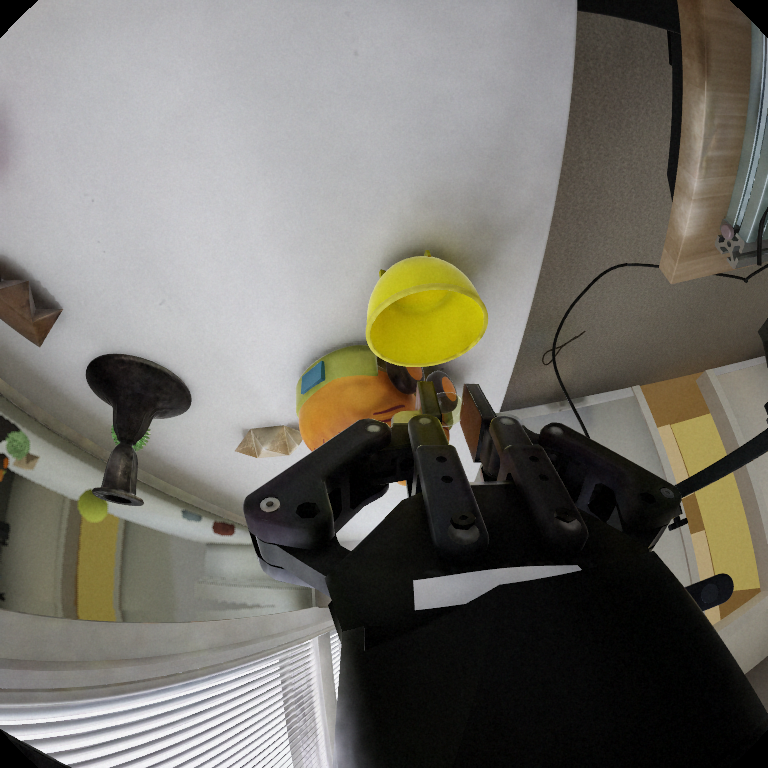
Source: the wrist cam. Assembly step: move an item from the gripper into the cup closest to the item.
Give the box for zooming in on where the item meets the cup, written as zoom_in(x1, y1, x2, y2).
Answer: zoom_in(300, 250, 540, 490)
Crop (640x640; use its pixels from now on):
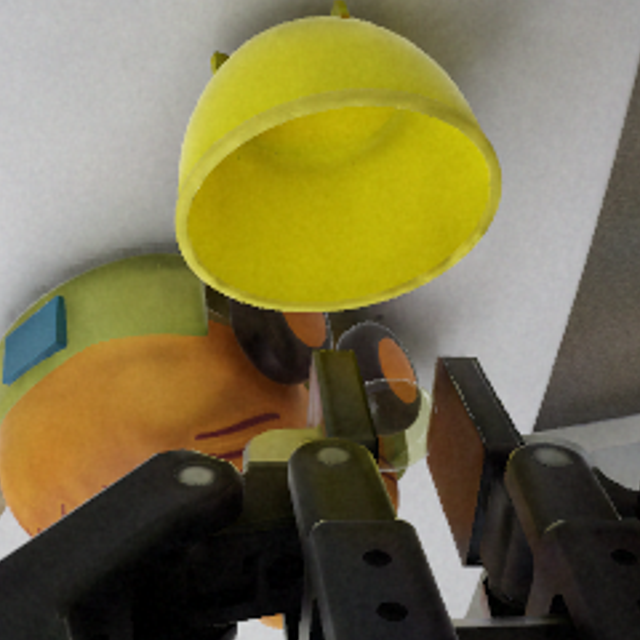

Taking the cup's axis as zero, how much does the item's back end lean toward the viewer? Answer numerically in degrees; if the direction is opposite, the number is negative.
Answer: 27

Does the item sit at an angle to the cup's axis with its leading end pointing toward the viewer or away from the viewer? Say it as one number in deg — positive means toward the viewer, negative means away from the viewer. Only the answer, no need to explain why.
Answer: -27

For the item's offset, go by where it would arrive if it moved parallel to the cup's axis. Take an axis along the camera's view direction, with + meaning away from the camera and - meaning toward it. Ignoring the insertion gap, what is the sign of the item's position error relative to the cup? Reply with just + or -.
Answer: +

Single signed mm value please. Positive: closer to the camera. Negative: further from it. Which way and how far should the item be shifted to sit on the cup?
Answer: 26.0
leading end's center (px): (386, 418)
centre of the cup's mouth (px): (342, 219)
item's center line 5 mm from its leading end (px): (389, 434)
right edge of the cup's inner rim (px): (492, 187)
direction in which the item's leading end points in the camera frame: [0.01, -0.53, 0.85]
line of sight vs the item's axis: 36°
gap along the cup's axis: 0.0268 m
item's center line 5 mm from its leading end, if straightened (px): (391, 442)
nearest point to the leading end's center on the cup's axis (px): (370, 347)
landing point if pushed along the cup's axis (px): (361, 299)
